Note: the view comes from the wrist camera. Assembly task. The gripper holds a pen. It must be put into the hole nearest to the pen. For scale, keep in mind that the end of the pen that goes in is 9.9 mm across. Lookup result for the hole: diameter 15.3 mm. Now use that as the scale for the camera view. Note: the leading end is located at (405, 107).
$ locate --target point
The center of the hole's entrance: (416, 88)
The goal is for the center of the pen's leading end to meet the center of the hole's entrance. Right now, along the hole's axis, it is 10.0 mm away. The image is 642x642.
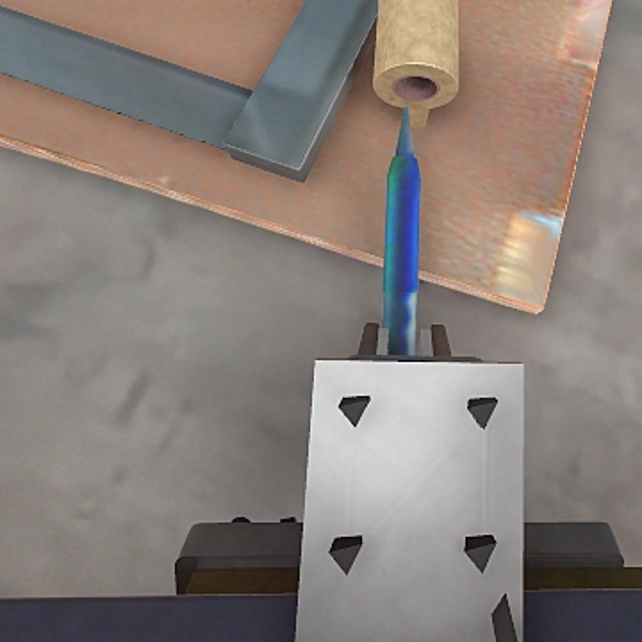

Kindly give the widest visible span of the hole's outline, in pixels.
43 px
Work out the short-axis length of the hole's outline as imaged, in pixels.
23 px
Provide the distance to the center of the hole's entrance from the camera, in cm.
20.8 cm
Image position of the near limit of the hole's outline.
(416, 76)
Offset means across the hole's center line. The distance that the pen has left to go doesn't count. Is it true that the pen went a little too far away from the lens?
No
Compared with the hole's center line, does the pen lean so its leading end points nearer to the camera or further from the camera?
Nearer
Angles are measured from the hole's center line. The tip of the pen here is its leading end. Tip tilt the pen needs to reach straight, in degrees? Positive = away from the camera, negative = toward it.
+12.3°
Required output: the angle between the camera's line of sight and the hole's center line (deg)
57.7°
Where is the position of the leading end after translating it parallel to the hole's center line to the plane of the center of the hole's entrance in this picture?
(406, 83)
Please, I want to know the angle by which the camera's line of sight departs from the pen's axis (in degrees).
71.9°
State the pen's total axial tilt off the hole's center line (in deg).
12.3°
